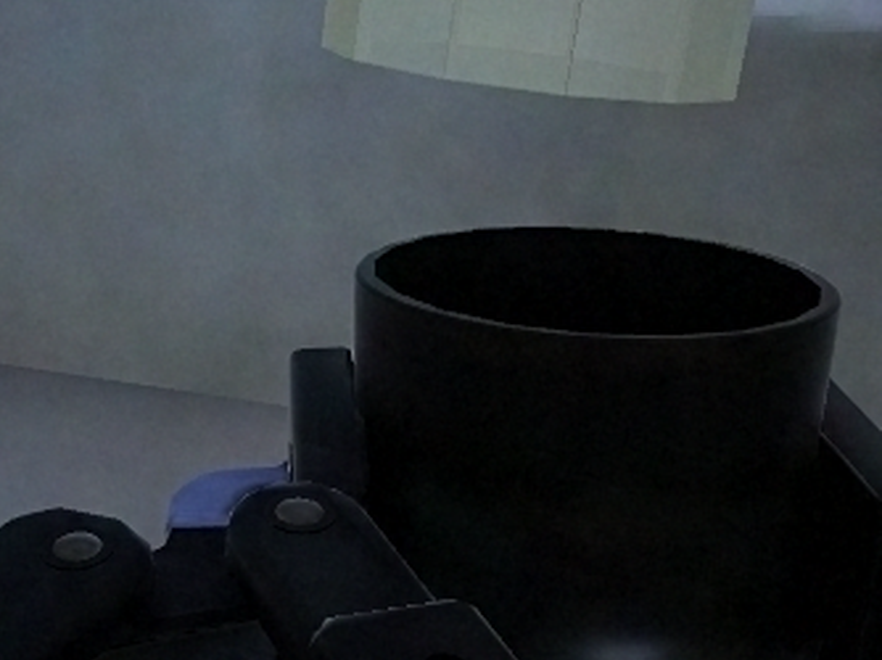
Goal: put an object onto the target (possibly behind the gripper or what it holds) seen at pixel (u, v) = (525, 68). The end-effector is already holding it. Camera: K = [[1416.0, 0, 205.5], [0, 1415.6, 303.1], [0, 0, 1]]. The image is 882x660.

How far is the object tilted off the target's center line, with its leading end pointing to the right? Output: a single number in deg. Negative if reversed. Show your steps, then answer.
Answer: Leading end at (589, 271)
30 mm back along its center line: (570, 546)
If it were straight, that would be at (540, 543)
The difference has a component of 30.4 px to the right
At about 9.78 px/mm, that's 30.4 / 9.78 = 3.1 mm
Its tail end leans asin(3.1 / 30) = 6° that way, so its leading end points to the left
Final answer: -6
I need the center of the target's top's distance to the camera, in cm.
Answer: 15.0 cm
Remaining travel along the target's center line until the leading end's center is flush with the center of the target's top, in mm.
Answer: 18.6 mm
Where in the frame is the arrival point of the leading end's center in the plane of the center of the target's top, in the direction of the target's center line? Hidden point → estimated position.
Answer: (623, 86)
